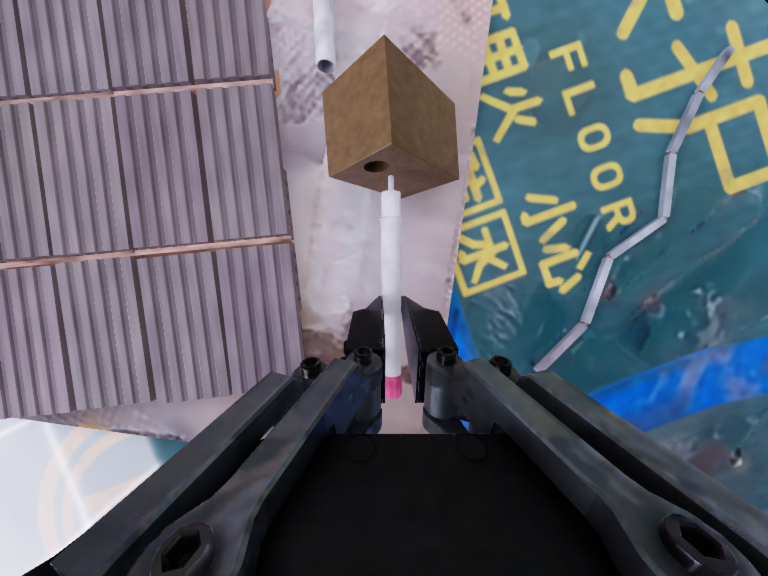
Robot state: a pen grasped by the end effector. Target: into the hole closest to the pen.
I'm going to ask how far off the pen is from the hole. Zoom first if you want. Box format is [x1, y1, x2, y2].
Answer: [340, 120, 470, 250]
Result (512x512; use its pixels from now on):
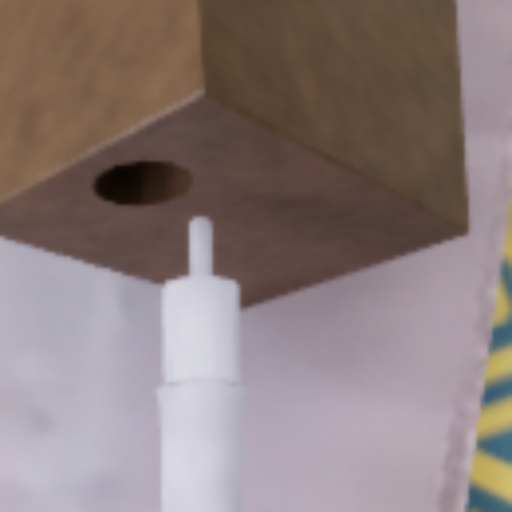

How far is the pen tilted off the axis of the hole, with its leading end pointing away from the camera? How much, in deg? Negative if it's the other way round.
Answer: -5

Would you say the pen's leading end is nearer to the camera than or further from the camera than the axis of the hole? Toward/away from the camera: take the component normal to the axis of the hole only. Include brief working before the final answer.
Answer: Leading end at (200, 216), hole at (143, 184)
Gap along the axis ≈ 3.7 mm
Pushed straight in, it lands at (198, 186)
Its miss has a component of 6.4 px further from the camera
Scale that way ≈ 3.49 px/mm
Offset = 6.4 / 3.49 = 1.8 mm
Answer: further

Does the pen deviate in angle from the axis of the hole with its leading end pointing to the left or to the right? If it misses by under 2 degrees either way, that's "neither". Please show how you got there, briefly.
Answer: Leading end at (200, 216)
30 mm back along its center line: (201, 460)
If it were straight, that would be at (217, 457)
The difference has a component of 15.2 px to the left
At about 7.86 px/mm, that's 15.2 / 7.86 = 1.9 mm
Its rear end leans asin(1.9 / 30) = 4° that way, so its leading end points to the right
Answer: right

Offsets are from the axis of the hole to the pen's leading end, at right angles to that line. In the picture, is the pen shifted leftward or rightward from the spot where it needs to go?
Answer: It's shifted rightward.
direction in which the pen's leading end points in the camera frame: [-0.01, -0.99, -0.12]
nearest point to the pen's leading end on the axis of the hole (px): (145, 215)
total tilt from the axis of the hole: 6 degrees
